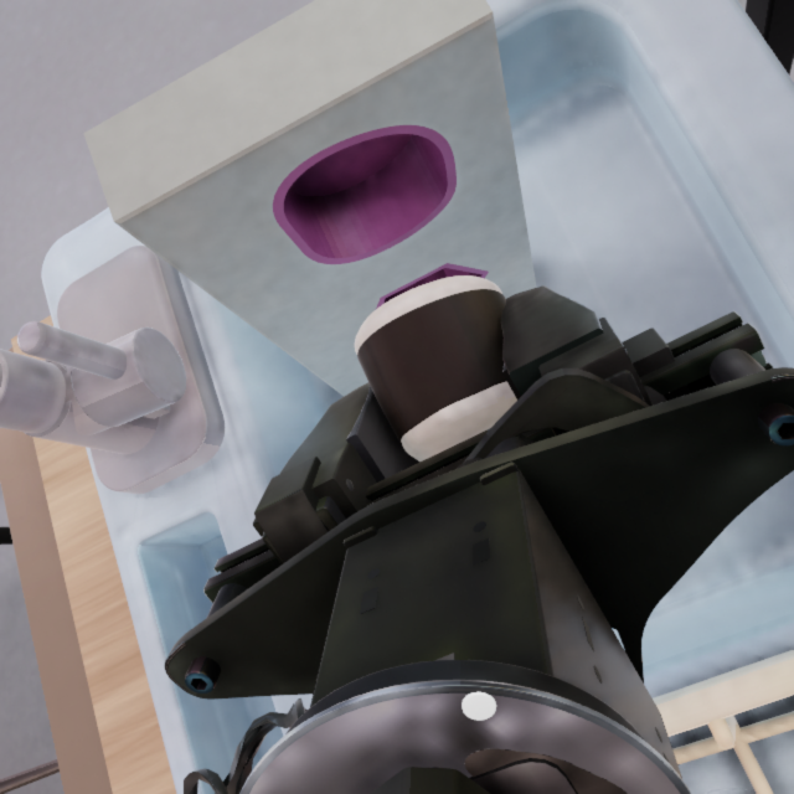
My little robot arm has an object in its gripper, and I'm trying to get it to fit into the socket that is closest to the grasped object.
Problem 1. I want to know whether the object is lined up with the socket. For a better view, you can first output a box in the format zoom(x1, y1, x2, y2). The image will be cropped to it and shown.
zoom(90, 0, 570, 480)
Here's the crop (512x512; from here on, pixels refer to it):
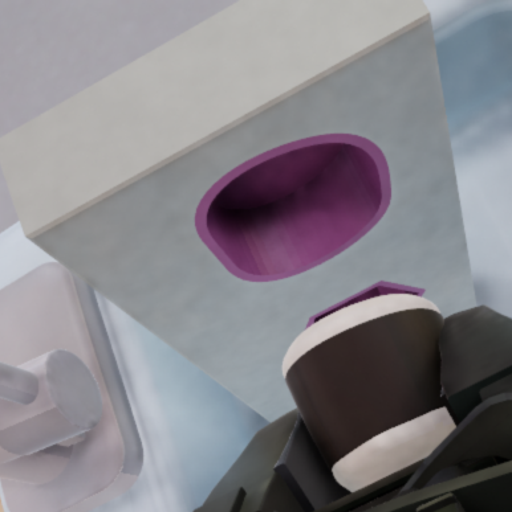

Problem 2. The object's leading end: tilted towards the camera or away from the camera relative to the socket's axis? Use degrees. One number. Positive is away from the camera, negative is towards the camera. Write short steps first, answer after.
If it were straight, the object would be seen about 67° from end-on
It's seen about 68° from end-on
Its tail end leans 68 - 67 = 1° away from the camera, so its leading end points towards the camera
Answer: -1

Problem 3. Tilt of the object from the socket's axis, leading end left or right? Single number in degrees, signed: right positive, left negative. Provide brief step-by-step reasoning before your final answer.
Leading end at [352, 332]
20 mm back along its center line: [392, 415]
If it were straight, that would be at [392, 414]
The difference has a component of 0.7 px left
At about 4.97 px/mm, that's 0.7 / 4.97 = 0.1 mm
Its tail end leans asin(0.1 / 20) = 0° that way
Answer: 0

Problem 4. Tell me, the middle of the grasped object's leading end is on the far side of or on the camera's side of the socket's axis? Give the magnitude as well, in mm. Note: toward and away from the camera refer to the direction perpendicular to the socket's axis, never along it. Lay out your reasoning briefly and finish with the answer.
Leading end at [352, 332], socket at [296, 213]
Gap along the axis ≈ 30.3 mm
Pushed straight in, it lands at [298, 218]
Its miss has a component of 4.9 px away from the camera
Scale that way ≈ 2.51 px/mm
Offset = 4.9 / 2.51 = 2.0 mm
Answer: far side, 2.0 mm

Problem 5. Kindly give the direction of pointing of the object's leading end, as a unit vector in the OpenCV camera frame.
[-0.39, -0.87, 0.29]

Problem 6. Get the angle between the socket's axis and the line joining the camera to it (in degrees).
57°
